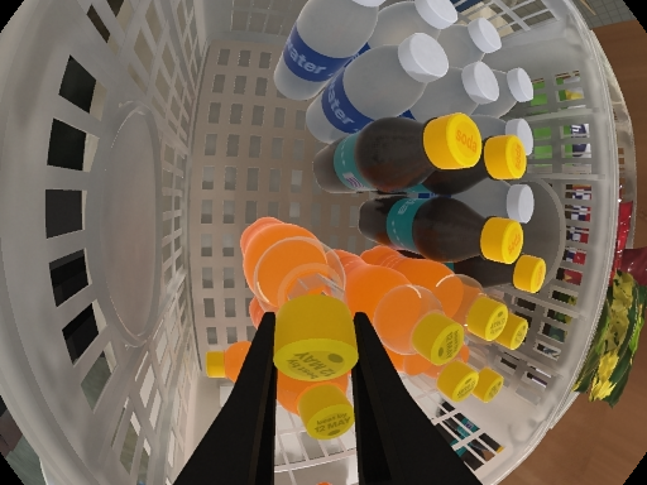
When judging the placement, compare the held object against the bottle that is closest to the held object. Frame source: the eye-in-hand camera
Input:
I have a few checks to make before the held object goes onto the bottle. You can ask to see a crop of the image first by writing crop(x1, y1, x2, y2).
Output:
crop(220, 280, 370, 430)
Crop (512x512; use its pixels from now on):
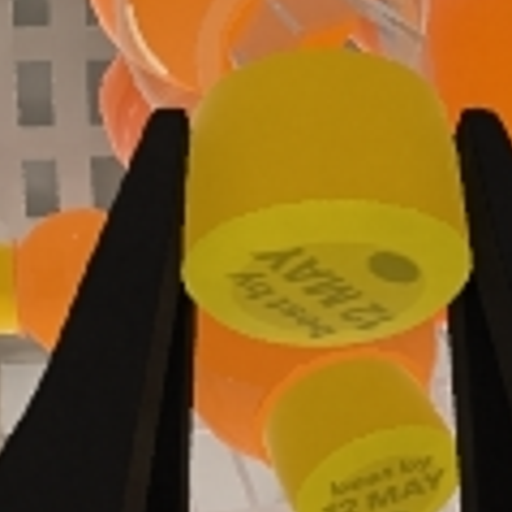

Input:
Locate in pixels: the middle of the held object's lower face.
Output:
(319, 136)

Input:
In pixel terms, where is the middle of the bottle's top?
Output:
(351, 99)

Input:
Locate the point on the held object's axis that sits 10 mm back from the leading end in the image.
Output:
(323, 213)

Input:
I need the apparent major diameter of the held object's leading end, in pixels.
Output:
257

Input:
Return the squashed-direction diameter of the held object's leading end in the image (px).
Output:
159

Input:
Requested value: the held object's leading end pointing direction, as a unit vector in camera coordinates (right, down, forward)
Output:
[-0.07, -0.58, 0.82]

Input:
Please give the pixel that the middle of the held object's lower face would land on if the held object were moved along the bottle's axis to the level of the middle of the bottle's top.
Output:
(297, 105)

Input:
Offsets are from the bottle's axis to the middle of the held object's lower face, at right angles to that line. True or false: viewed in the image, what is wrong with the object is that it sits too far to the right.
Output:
False

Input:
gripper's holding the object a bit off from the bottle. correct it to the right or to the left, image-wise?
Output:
to the right

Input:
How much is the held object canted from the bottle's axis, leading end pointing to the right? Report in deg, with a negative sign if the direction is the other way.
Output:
14

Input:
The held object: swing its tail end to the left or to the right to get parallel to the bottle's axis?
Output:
Right

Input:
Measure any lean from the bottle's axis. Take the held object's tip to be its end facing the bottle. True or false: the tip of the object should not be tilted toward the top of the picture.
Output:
True

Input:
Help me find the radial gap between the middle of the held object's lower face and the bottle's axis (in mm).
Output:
7
